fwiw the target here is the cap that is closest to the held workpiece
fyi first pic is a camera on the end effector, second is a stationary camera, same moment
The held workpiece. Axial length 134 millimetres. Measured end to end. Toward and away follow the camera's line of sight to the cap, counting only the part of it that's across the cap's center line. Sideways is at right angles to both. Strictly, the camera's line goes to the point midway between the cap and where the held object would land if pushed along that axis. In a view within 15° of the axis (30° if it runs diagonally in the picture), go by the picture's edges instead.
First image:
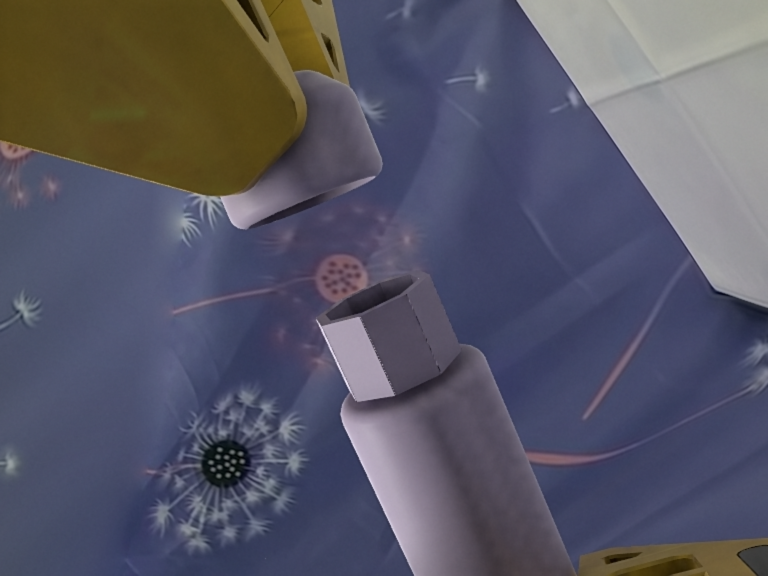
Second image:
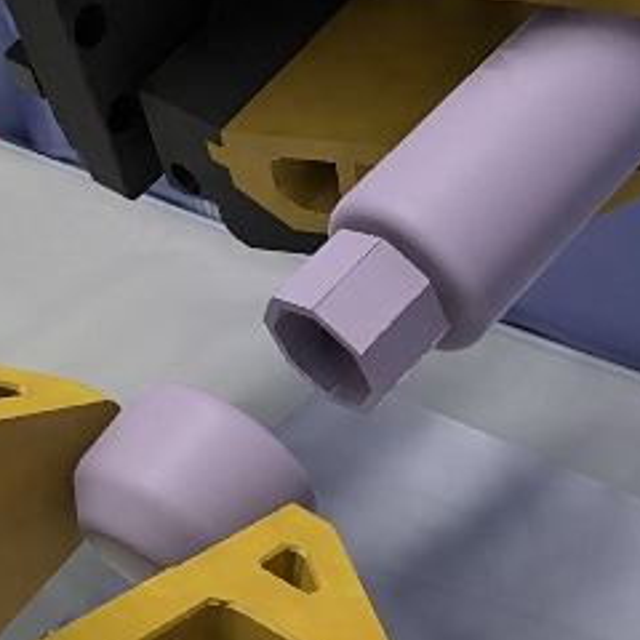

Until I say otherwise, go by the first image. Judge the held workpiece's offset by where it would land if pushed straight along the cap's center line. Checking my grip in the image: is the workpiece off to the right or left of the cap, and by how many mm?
Right, 2 mm
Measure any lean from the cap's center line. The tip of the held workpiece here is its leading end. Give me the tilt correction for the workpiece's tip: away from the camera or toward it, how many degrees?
Away from the camera, 7°
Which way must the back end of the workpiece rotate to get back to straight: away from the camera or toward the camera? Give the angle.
Toward the camera, 7°
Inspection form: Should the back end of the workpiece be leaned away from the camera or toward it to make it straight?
The back end should be leaned 7° toward the camera.
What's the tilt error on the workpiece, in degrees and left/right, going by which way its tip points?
2° left
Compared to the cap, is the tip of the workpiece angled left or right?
Left.
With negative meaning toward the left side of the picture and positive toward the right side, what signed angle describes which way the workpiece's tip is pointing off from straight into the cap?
-2°
